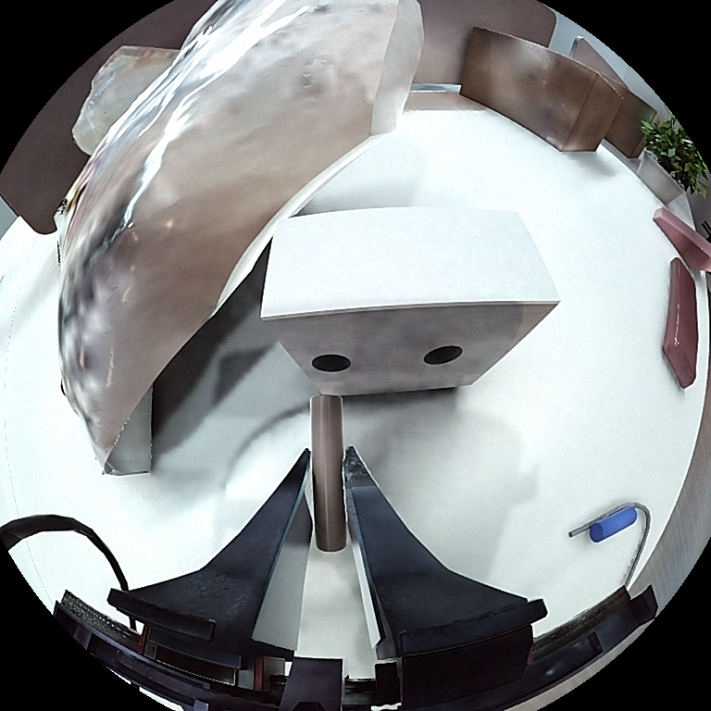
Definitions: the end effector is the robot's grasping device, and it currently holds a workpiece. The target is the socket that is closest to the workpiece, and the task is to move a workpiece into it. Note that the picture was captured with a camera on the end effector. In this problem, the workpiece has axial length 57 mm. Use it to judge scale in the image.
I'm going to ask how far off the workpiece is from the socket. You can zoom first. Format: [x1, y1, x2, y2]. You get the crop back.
[220, 330, 450, 560]
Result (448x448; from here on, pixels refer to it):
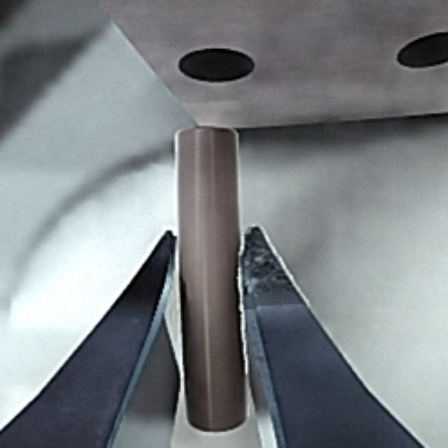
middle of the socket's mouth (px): [216, 66]
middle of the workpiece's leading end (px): [207, 132]
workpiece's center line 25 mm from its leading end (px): [210, 260]
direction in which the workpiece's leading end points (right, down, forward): [-0.04, -0.96, 0.29]
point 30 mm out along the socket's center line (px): [221, 234]
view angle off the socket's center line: 70 degrees
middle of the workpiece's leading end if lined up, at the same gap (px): [217, 118]
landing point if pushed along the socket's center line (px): [206, 84]
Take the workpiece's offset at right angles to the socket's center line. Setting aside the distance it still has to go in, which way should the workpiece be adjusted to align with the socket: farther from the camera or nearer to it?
Nearer
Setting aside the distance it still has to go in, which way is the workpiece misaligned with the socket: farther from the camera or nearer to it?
Farther
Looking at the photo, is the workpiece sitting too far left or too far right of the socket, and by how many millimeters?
Too far left, 2.0 mm
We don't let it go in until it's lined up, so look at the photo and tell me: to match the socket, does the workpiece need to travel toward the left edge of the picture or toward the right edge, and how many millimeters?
Toward the right edge, 2.0 mm
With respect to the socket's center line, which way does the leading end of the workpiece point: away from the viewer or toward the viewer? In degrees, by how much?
toward, 4 degrees
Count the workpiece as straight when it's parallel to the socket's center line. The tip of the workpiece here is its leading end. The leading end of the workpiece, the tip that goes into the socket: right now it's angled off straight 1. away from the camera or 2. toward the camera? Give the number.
2
